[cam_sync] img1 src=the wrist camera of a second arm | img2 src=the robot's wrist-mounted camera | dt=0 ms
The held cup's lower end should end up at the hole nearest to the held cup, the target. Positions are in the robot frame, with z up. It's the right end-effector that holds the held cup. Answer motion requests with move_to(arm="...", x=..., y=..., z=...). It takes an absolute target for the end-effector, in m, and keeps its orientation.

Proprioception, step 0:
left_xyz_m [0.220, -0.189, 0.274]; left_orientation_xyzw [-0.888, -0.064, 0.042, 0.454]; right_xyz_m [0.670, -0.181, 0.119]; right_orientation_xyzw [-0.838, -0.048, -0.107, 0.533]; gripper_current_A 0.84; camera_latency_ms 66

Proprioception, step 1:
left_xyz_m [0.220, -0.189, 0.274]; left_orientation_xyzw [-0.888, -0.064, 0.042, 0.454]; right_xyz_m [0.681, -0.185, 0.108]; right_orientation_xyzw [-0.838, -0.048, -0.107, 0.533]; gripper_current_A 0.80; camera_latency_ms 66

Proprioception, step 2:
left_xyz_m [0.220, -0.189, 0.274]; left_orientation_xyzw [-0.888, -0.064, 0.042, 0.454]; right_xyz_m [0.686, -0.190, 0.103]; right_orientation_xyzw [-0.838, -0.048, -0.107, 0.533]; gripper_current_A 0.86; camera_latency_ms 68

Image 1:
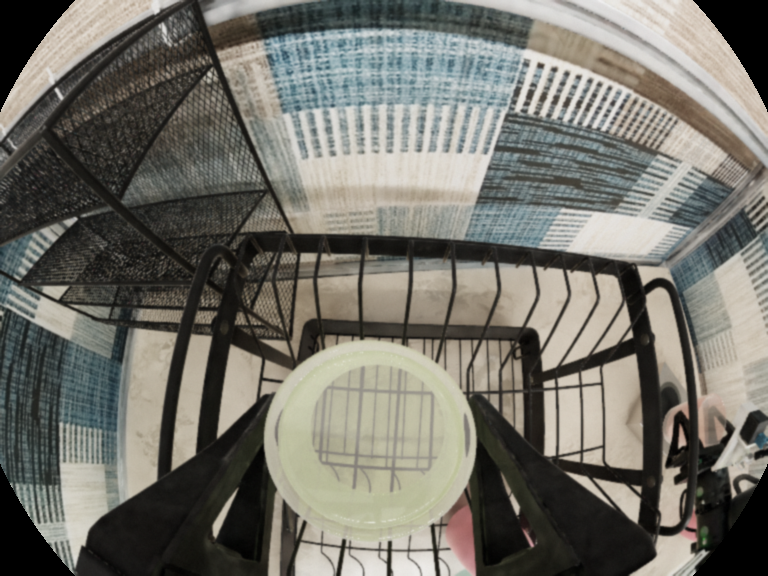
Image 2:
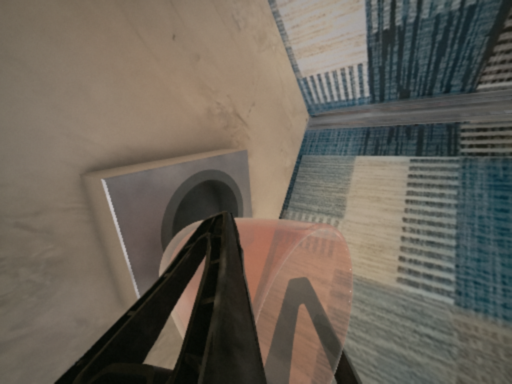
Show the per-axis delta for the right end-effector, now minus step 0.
[0.016, -0.009, -0.016]

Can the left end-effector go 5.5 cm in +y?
move_to(arm="left", x=0.220, y=-0.134, z=0.274)
